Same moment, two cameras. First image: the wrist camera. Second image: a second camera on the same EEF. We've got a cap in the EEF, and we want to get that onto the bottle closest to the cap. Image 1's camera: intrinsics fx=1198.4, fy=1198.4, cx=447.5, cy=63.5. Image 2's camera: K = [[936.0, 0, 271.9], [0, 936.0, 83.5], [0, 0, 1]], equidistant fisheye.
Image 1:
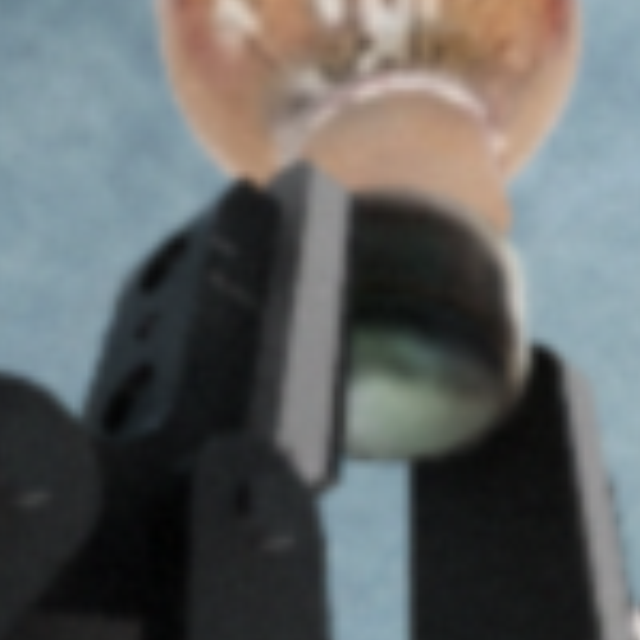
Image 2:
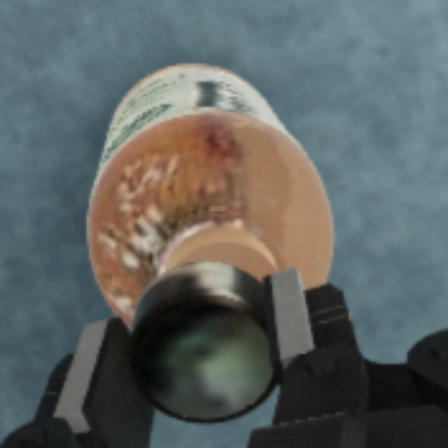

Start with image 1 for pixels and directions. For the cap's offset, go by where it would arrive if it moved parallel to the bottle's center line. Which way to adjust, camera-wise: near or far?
Far.
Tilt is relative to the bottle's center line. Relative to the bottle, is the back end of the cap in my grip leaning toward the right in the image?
No
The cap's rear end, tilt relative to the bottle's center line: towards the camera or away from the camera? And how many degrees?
Away, 0.5°
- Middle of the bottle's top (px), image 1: (405,230)
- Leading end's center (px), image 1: (390,281)
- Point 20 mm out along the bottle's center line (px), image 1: (425,355)
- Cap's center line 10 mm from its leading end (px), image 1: (385,350)
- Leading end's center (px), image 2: (207,326)
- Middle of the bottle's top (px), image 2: (223,300)
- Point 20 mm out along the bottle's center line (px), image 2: (230,336)
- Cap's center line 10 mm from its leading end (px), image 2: (207,352)
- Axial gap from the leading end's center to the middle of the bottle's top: 11.5 mm
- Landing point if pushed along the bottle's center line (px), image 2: (204,306)
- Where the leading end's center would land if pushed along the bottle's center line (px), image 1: (381,213)
